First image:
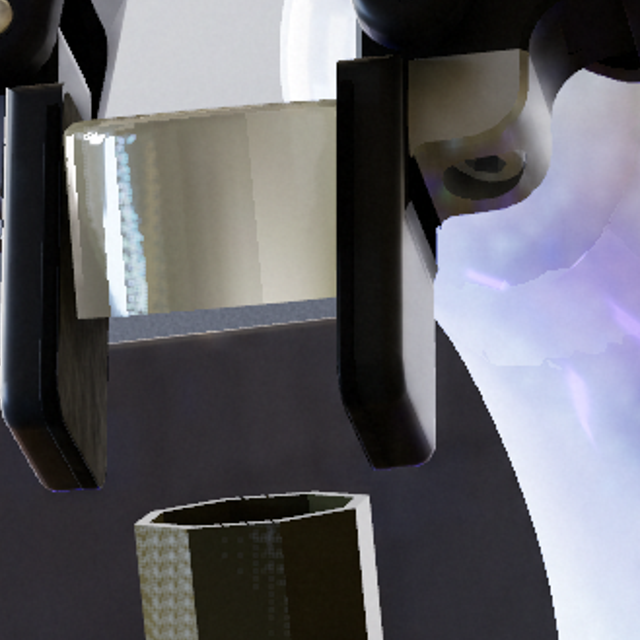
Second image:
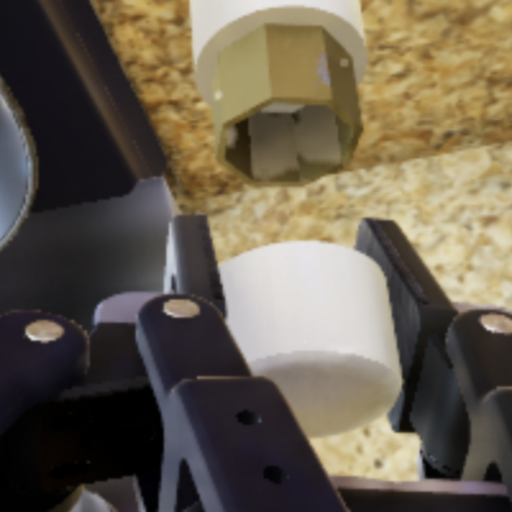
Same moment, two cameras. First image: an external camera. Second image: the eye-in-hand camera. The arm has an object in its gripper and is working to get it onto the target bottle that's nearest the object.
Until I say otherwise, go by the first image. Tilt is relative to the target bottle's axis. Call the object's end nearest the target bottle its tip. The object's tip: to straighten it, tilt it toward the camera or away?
Away, by 4°.
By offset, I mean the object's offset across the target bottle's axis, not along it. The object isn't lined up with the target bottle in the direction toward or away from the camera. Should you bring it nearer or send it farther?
Farther
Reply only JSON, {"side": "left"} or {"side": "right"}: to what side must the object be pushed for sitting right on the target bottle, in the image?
{"side": "right"}
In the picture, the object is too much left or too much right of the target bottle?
Too much left
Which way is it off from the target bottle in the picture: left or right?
Left
